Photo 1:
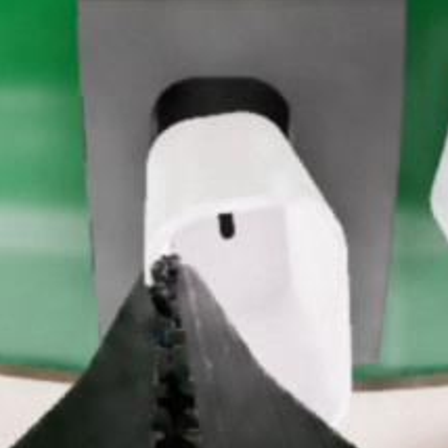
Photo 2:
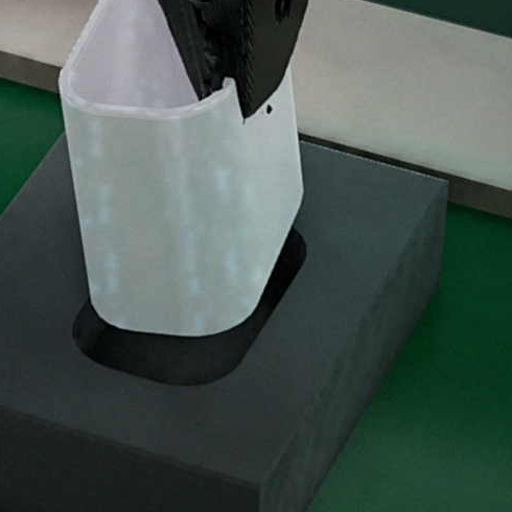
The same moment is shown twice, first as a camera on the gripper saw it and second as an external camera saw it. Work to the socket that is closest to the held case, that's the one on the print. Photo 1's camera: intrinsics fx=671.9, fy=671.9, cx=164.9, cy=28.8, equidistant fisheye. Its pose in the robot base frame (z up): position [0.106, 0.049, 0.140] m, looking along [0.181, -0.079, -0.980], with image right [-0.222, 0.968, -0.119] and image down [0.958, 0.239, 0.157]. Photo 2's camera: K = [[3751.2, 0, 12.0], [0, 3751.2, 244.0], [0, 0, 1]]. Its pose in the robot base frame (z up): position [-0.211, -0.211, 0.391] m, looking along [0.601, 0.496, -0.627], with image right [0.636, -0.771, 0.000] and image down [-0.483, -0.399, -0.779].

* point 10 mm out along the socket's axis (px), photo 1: x=218, y=209
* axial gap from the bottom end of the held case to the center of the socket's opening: 4 mm
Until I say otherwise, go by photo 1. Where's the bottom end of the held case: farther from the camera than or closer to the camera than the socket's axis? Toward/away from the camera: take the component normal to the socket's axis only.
farther
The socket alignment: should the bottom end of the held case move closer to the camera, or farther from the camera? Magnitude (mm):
6 mm closer
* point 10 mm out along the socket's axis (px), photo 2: x=192, y=239
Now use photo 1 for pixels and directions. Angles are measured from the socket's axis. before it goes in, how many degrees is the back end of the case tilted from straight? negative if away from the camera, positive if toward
+2°
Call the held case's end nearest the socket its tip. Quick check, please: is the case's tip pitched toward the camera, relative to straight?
No
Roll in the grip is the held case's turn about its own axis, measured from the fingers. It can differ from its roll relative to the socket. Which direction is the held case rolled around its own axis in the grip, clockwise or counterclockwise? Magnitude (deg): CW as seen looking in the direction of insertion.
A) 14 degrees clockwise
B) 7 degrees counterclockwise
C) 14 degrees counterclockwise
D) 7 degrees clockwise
B
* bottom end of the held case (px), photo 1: x=226, y=223
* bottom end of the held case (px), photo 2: x=199, y=248
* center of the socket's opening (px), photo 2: x=191, y=289
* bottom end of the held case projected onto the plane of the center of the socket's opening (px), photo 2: x=198, y=266
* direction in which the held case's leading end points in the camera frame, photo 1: [-0.01, -0.13, 0.99]
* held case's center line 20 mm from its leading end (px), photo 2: x=185, y=145
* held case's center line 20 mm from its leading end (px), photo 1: x=238, y=271
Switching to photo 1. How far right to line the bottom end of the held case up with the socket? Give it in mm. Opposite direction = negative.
-2
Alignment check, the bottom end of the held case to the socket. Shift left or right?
left
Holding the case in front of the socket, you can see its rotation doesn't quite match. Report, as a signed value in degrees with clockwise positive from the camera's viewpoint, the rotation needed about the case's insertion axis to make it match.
+7 degrees
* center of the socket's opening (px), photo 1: x=220, y=188
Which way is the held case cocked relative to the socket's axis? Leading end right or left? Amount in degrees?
8 degrees left
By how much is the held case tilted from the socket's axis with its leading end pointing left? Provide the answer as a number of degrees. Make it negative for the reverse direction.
8
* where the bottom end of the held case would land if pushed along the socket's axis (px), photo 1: x=226, y=215
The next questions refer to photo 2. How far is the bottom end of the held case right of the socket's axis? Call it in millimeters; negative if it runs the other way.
1
